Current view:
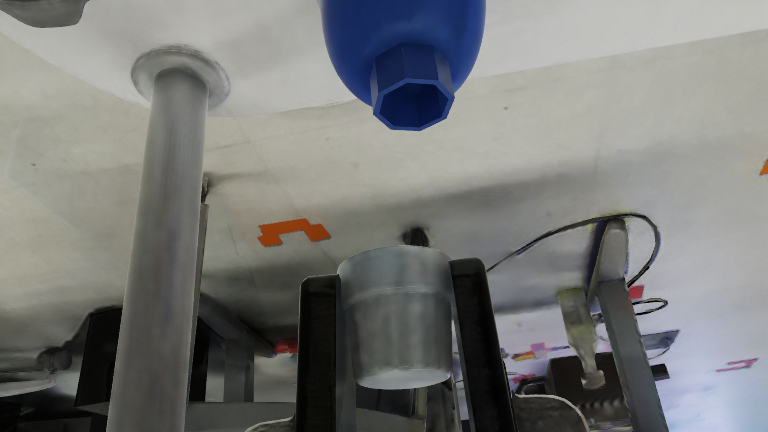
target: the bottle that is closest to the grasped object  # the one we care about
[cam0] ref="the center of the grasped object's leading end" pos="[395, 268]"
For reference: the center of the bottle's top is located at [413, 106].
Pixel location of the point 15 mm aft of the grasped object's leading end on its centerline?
[400, 337]

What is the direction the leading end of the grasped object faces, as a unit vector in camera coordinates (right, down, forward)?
[-0.07, -0.89, 0.45]

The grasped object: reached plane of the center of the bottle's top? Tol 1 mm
no

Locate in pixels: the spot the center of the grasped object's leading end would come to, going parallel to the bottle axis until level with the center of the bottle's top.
[382, 124]

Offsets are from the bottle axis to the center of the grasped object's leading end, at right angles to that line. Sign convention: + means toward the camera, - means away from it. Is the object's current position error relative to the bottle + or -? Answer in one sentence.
The error is -.

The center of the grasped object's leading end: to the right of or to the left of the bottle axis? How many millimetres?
left, 7.8 mm

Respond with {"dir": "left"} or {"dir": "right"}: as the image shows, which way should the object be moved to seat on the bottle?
{"dir": "right"}
